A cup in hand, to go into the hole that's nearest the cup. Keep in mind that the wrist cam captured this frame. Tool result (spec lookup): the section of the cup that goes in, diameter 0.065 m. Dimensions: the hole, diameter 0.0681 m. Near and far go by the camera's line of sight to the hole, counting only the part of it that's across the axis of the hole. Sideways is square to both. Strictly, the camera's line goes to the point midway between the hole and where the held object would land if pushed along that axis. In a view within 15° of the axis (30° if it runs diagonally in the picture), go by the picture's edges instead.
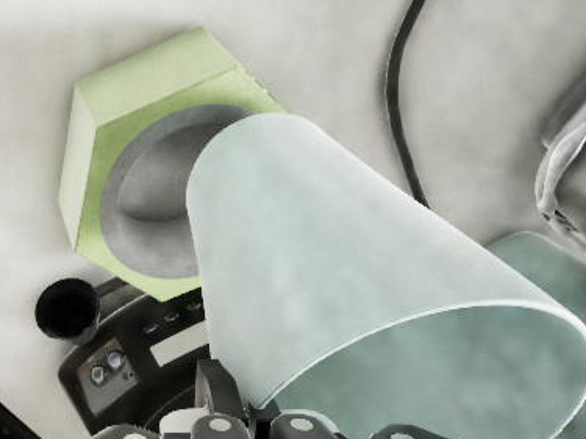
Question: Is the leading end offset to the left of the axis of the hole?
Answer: No

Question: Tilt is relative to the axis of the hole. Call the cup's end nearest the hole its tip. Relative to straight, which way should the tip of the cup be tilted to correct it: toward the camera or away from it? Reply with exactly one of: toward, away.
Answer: toward

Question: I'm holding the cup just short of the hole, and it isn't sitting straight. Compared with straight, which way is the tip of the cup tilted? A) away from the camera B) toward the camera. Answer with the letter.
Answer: A

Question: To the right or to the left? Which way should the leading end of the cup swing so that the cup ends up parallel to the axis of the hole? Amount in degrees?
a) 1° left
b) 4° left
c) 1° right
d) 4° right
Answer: b

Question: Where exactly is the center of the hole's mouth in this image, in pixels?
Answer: [195, 201]

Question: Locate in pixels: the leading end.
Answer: [256, 181]

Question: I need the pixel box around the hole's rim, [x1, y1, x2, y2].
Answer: [116, 123, 272, 266]

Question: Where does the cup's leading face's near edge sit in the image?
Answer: [223, 127]

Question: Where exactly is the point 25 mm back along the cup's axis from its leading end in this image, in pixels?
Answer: [275, 215]

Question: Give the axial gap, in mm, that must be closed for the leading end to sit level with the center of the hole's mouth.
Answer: 11 mm

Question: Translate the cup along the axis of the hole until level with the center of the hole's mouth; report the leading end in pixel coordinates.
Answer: [245, 167]

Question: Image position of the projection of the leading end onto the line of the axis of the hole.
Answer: [203, 215]

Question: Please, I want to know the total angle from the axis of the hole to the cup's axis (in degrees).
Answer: 6
